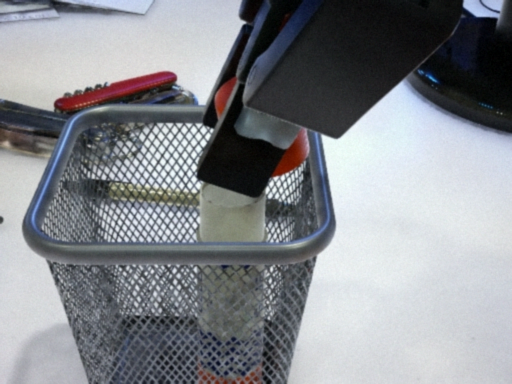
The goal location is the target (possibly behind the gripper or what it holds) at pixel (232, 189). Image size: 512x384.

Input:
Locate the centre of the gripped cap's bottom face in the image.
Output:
[268, 153]
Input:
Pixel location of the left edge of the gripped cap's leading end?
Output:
[228, 159]
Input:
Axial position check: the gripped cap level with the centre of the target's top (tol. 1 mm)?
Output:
no
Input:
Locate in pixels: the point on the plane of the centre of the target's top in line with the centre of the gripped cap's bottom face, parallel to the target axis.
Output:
[266, 206]
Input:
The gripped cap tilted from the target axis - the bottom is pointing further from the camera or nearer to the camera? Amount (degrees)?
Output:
6° further
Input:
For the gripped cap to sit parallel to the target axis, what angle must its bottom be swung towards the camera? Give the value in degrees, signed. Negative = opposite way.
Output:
6
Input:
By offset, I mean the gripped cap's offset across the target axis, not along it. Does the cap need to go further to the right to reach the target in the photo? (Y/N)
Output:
N
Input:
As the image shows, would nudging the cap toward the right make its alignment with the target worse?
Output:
Yes
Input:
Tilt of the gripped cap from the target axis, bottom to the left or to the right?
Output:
right
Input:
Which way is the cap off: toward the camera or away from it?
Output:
Toward the camera, 10.6 mm.
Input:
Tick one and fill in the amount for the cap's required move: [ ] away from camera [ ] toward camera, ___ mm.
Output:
Away from camera, 10.6 mm
